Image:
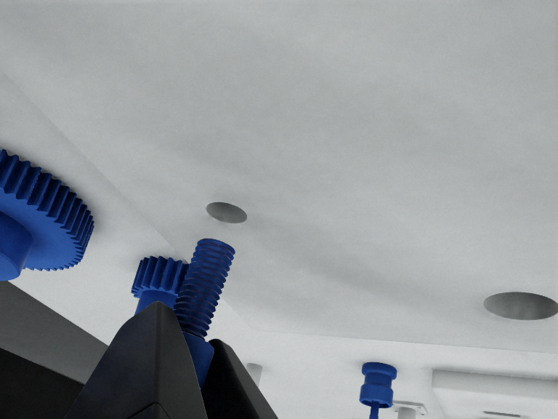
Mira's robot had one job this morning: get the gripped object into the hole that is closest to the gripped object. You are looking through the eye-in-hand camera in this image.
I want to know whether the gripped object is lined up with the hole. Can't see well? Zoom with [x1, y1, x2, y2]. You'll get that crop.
[140, 190, 360, 410]
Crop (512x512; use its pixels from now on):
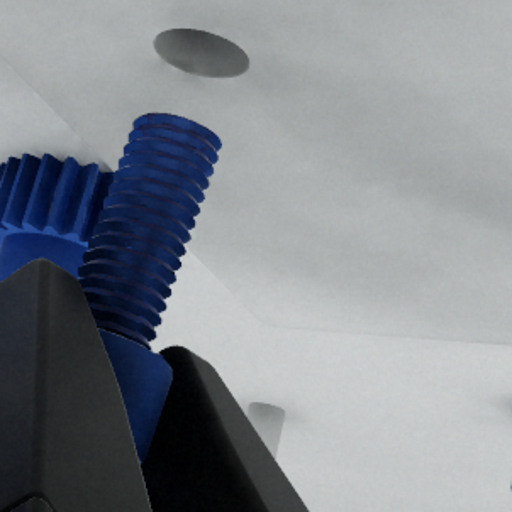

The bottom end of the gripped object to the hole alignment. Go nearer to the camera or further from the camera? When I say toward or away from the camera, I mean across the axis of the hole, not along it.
Further

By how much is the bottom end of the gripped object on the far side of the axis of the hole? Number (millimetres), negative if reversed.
-2.9

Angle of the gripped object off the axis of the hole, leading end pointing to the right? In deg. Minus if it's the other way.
4

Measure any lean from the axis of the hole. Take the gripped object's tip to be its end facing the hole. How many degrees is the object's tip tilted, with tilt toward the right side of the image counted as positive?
4°

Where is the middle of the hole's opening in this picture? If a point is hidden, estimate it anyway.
[201, 55]

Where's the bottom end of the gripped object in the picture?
[178, 133]

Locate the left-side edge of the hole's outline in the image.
[153, 42]

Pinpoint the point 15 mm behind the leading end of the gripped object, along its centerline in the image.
[122, 289]

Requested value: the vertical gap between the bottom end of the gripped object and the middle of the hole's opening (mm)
9.6 mm

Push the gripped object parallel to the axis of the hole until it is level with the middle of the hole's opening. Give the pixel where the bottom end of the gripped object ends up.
[203, 40]
